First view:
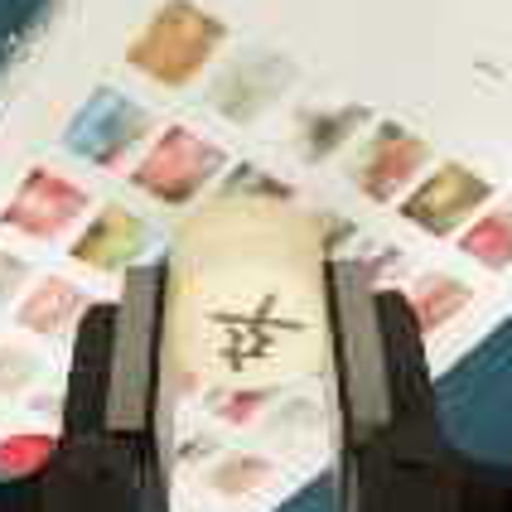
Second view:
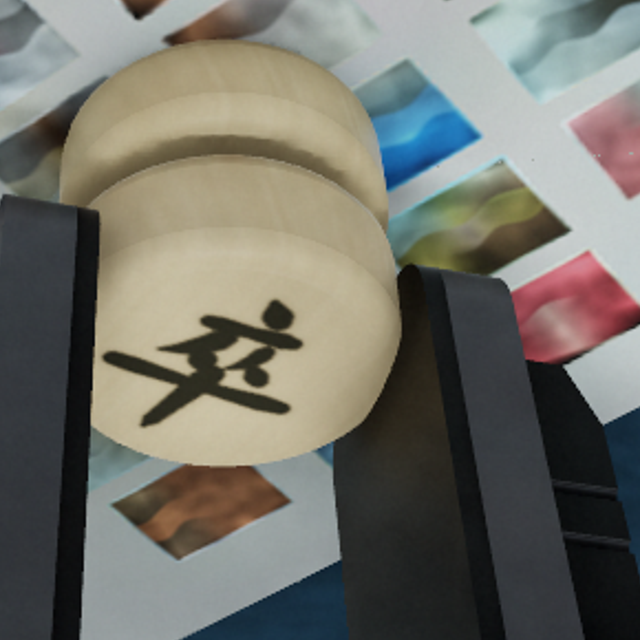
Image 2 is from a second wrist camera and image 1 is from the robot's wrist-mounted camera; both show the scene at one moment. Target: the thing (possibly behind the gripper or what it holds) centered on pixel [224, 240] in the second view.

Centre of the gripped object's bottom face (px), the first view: x=246, y=293
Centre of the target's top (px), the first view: x=246, y=288
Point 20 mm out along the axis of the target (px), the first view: x=248, y=376
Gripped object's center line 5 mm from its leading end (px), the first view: x=247, y=312
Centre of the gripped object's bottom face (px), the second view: x=224, y=263
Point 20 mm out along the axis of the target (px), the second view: x=236, y=444
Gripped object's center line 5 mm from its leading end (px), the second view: x=225, y=315
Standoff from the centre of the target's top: 2.0 mm
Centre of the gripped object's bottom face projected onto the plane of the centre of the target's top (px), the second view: x=223, y=245
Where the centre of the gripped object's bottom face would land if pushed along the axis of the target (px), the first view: x=246, y=285
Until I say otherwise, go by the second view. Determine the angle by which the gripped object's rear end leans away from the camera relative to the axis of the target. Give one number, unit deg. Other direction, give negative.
5
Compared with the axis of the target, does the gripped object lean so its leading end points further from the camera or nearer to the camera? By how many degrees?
Nearer, 5°
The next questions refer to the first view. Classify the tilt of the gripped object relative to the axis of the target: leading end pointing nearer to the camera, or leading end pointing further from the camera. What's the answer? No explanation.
Further
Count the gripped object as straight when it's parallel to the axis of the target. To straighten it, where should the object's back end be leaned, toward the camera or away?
It should be leaned away from the camera.
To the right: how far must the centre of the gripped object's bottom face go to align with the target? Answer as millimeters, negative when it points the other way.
0.0
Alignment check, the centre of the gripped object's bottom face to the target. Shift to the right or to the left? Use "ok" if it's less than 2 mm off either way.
ok
